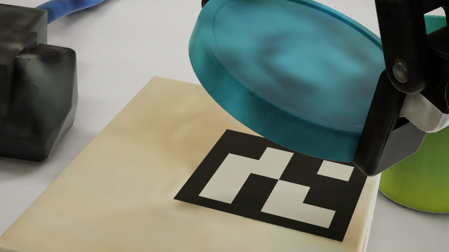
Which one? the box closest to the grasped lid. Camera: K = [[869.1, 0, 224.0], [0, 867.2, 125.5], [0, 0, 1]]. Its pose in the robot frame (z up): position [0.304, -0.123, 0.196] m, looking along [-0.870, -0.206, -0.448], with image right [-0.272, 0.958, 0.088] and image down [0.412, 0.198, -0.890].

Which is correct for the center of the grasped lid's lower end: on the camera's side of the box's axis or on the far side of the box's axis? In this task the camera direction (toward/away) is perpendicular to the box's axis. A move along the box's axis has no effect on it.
Camera's side

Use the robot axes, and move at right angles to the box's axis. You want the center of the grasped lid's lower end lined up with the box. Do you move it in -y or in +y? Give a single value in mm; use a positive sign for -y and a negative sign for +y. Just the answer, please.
21

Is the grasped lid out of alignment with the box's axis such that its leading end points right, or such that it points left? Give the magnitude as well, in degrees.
Left, 16 degrees

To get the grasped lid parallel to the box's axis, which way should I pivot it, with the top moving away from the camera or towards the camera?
Away

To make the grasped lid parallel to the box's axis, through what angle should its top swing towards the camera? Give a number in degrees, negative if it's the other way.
-9

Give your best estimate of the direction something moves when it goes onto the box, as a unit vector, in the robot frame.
[0.00, 0.00, -1.00]

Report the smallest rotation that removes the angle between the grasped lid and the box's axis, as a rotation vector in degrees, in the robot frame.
[17, -6, 0]

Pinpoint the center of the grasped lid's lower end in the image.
[300, 80]

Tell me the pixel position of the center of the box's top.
[224, 172]

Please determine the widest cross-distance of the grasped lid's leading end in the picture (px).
237 px

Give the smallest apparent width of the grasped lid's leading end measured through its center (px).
121 px

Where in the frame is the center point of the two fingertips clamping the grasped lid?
[300, 94]

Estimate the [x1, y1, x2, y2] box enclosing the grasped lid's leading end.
[188, 11, 407, 162]

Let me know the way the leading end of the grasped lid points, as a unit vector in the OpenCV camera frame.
[-0.34, 0.75, 0.58]

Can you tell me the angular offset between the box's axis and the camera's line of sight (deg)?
60 degrees

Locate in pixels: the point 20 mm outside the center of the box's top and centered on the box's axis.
[229, 118]

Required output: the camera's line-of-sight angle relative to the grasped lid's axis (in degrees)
60 degrees

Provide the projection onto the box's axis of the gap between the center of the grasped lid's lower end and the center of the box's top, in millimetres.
38 mm

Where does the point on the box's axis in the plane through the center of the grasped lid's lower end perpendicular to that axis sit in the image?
[234, 66]

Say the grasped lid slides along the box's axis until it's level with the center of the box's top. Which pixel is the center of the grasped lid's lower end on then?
[285, 188]
